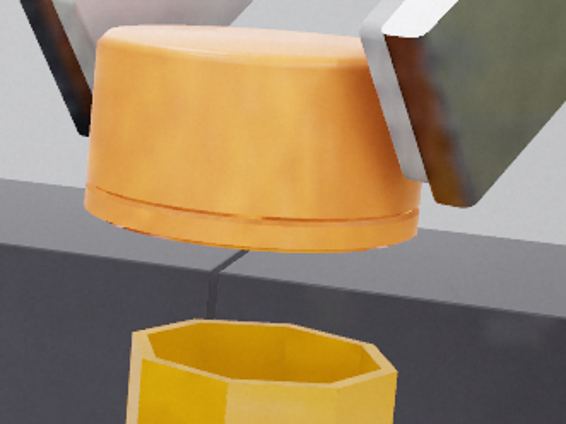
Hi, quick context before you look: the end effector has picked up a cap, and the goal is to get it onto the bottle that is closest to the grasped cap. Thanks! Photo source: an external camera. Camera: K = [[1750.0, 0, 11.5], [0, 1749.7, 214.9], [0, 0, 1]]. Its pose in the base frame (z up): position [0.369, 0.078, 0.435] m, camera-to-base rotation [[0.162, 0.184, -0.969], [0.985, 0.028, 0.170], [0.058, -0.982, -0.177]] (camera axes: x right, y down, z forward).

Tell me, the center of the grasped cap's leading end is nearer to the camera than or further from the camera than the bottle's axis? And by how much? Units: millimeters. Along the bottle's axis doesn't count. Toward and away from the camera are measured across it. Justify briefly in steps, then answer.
Bottom at [248, 220], bottle at [261, 351]
Gap along the axis ≈ 13.6 mm
Pushed straight on, it lands at [237, 354]
Its miss has a component of 5.2 px nearer to the camera
Scale that way ≈ 2.44 px/mm
Offset = 5.2 / 2.44 = 2.1 mm
Answer: 2.1 mm nearer
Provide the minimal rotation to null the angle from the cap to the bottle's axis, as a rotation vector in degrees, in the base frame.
[0, 0, 0]
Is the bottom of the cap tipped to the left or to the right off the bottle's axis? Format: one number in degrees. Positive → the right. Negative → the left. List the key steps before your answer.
Bottom at [248, 220]
10 mm back along its center line: [257, 119]
If it were straight, that would be at [257, 119]
The difference has a component of 0.0 px to the left
At about 10.38 px/mm, that's 0.0 / 10.38 = 0.0 mm
Its back end leans asin(0.0 / 10) = 0° that way
Answer: 0
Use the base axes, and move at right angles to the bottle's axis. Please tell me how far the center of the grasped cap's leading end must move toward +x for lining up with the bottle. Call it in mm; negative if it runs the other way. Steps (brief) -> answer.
Move to the right ≈ 2.3 mm, along [0.31, 0.95, 0.00]
Move further from the camera ≈ 2.1 mm, along [-0.95, 0.31, 0.00]
x: 2.3 × 0.31 + 2.1 × -0.95 = -1.3 mm
Answer: -1.3
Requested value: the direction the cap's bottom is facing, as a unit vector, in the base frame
[0.00, 0.00, -1.00]
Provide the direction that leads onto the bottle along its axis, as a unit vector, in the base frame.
[0.00, 0.00, -1.00]
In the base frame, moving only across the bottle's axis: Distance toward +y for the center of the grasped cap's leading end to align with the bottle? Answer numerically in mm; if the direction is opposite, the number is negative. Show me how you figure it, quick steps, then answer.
Move to the right ≈ 2.3 mm, along [0.31, 0.95, 0.00]
Move further from the camera ≈ 2.1 mm, along [-0.95, 0.31, 0.00]
y: 2.3 × 0.95 + 2.1 × 0.31 = 2.8 mm
Answer: 2.8
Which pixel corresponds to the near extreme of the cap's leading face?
[244, 252]
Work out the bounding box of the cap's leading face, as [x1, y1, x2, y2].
[84, 191, 416, 255]
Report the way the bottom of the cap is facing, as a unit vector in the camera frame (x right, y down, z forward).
[-0.06, 0.98, 0.18]
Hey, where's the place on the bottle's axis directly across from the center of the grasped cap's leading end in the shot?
[272, 218]
